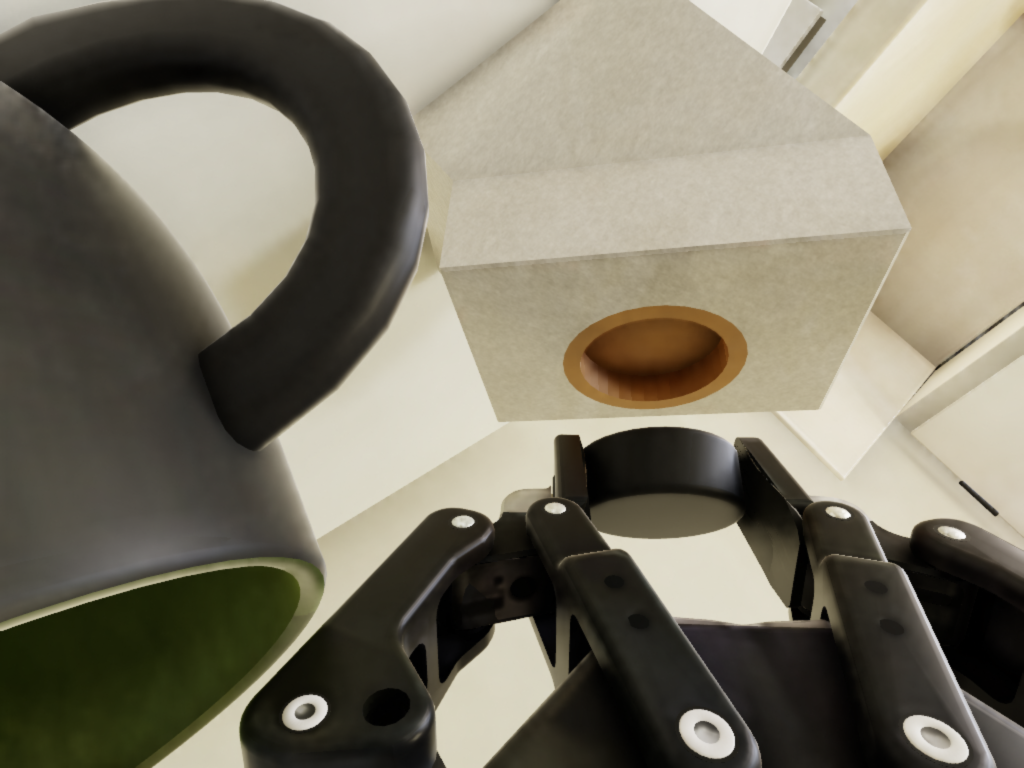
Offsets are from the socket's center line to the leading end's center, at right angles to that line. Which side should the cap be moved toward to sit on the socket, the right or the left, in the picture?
right
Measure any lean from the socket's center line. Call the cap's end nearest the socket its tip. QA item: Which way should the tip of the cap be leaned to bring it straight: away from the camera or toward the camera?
The tip should be leaned 4° away from the camera.
